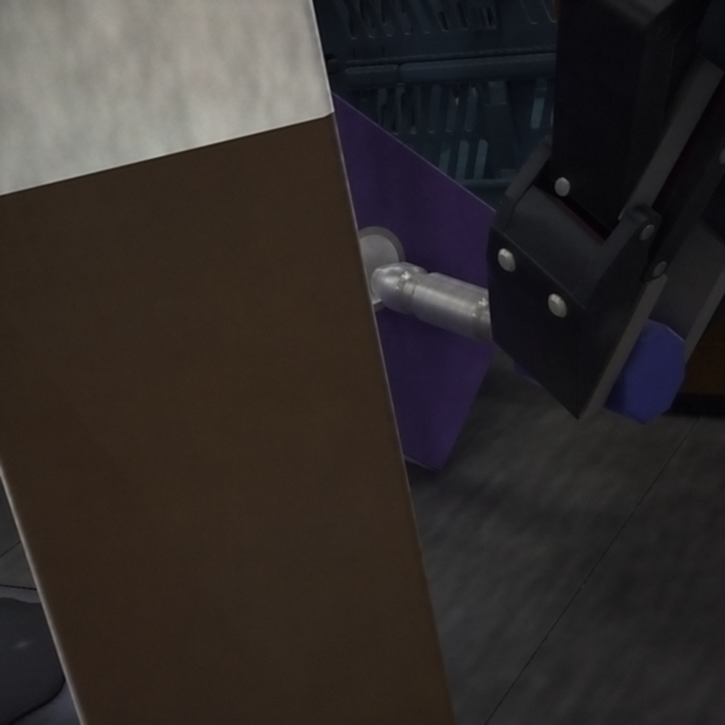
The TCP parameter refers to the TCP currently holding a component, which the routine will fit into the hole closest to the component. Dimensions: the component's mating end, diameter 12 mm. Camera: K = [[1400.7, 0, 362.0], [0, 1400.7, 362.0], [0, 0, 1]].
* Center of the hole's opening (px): x=371, y=269
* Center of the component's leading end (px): x=380, y=279
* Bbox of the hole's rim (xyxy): [343, 234, 399, 304]
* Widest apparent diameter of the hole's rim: 71 px
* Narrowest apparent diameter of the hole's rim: 55 px
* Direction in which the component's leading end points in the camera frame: [-0.65, -0.28, 0.71]
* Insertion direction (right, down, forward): [-0.60, -0.19, 0.77]
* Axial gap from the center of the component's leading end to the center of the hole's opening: 3 mm
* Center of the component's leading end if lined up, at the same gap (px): x=380, y=271
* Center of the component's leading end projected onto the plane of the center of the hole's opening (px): x=372, y=277
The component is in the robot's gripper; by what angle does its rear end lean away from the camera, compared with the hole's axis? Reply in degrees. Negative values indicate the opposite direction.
5
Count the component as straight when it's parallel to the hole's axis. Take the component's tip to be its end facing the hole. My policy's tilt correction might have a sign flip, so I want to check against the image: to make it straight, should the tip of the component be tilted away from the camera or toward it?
The tip should be tilted away from the camera.
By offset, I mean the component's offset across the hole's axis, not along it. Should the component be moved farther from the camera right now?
No
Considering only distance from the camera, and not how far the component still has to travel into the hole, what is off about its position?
It is too far from the camera
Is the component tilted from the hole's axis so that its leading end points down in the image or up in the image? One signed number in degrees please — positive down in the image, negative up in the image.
-4
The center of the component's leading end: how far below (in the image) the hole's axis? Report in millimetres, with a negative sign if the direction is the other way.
2
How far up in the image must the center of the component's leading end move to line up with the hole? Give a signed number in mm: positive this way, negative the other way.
2
